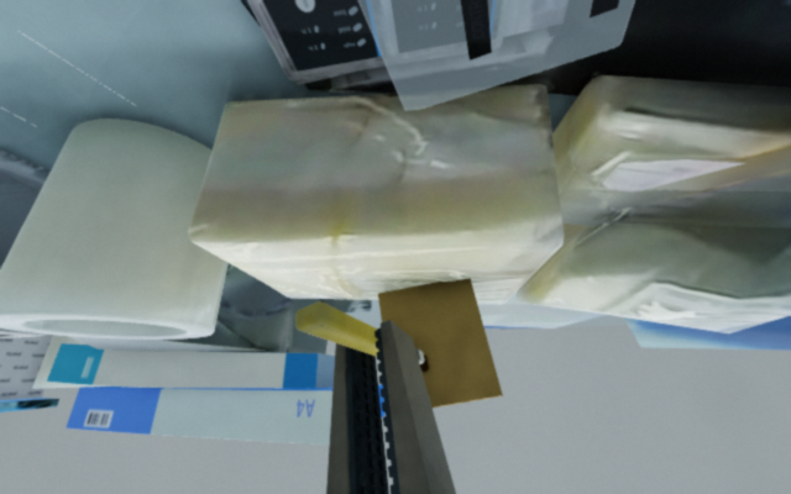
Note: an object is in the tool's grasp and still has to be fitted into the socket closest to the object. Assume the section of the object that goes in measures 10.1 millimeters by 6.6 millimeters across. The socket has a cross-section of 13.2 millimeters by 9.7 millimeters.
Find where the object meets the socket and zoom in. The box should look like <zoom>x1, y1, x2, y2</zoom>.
<zoom>360, 290, 490, 420</zoom>
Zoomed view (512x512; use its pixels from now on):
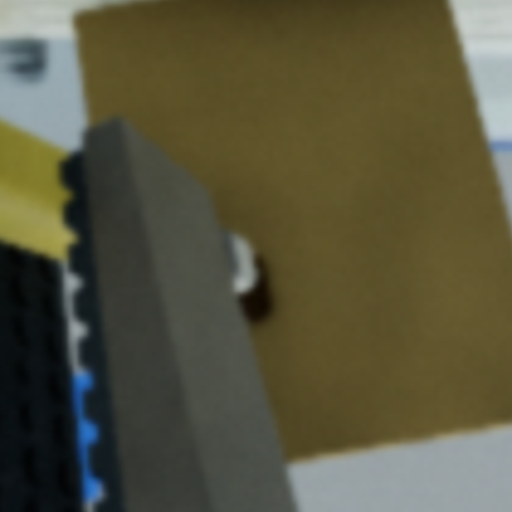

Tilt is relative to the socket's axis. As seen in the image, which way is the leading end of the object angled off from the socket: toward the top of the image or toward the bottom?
bottom

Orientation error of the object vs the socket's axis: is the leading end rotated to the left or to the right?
right

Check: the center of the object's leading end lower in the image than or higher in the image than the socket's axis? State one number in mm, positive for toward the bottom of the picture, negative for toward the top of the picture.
-1.5
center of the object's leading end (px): [222, 273]
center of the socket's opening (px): [220, 288]

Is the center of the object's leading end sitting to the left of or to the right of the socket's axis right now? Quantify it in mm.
0.9 mm right
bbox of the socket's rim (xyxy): [166, 242, 275, 335]

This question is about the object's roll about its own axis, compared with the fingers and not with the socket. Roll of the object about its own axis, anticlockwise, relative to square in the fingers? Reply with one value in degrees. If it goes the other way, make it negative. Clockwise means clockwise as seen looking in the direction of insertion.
-2
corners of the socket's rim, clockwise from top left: [166, 259], [260, 242], [275, 318], [179, 335]

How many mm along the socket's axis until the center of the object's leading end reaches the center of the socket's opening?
Unclear when looking along the axis: probably 0 to 13 mm. A side view would settle it.
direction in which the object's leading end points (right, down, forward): [0.44, 0.45, 0.78]
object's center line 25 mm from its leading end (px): [136, 238]
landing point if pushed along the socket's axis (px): [226, 276]
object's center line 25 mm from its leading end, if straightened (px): [207, 263]
